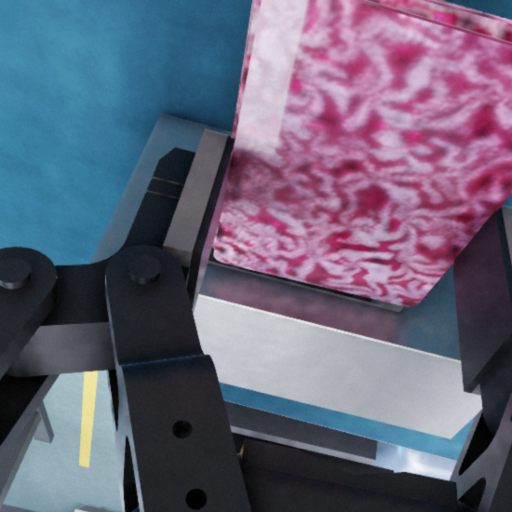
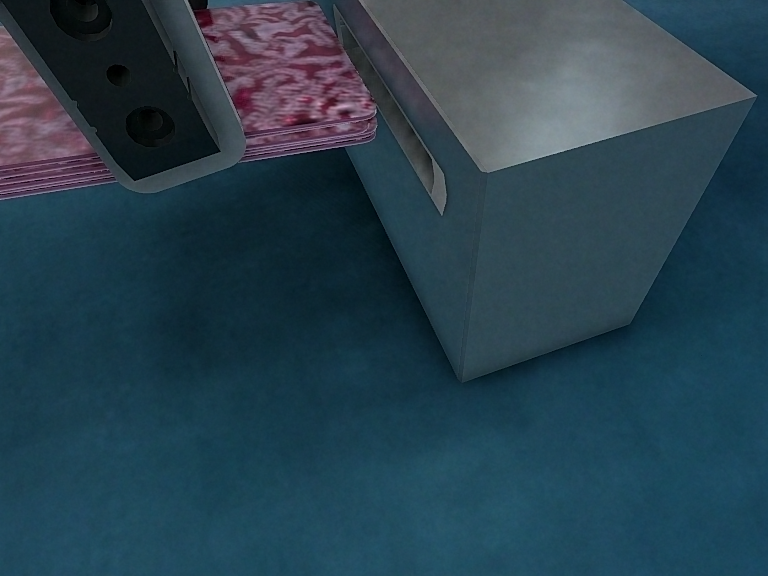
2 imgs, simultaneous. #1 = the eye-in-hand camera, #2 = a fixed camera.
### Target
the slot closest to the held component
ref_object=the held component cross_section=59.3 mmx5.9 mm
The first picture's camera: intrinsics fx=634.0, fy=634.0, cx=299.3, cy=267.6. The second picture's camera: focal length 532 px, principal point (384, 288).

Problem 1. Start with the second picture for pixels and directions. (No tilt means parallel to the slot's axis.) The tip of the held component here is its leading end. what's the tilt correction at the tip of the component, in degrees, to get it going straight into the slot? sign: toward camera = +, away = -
+2°
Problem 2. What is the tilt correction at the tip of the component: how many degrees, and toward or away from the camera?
2° toward the camera
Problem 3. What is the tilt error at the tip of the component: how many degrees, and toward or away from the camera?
2° away from the camera
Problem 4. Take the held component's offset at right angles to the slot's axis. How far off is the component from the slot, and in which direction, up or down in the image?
8.8 mm up
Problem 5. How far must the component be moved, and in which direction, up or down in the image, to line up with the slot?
8.8 mm down
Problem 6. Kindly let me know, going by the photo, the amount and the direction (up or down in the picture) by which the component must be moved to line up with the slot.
Down, 8.8 mm
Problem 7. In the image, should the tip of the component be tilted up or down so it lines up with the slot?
up
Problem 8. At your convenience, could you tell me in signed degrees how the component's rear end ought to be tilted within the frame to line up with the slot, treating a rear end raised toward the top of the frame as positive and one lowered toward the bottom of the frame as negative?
-6°
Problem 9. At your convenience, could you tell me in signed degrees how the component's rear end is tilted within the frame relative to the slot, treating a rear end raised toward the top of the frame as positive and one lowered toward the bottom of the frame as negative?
+6°
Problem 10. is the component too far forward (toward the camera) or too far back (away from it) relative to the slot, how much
too far back, 6.9 mm
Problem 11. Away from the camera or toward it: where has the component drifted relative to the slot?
Away from it
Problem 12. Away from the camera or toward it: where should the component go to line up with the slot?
Toward it
